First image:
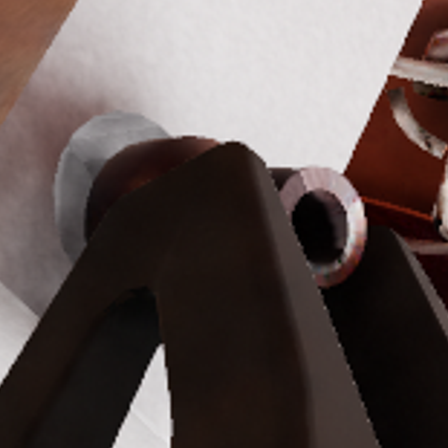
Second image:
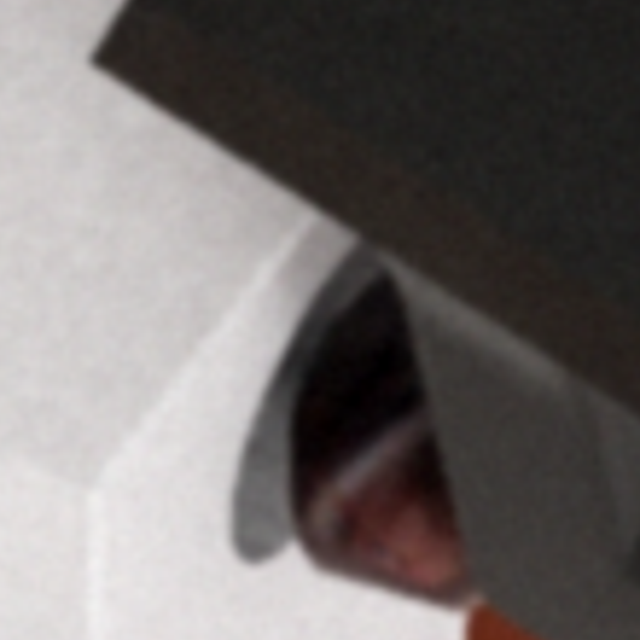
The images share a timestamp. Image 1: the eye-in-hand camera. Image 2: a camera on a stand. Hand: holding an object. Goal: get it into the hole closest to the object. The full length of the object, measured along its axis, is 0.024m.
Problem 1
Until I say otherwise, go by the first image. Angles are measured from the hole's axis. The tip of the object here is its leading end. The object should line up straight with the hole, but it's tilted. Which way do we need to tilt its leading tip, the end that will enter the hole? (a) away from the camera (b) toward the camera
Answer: b

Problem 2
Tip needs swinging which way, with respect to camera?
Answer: Toward the camera.

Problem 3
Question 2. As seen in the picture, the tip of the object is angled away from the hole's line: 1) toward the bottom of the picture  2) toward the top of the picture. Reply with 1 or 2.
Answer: 2

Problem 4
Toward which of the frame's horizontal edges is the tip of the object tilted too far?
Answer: Toward the top edge

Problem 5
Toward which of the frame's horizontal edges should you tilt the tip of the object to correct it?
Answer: Toward the bottom edge

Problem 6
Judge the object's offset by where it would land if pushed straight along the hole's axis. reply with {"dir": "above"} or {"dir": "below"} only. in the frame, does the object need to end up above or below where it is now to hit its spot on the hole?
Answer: {"dir": "above"}
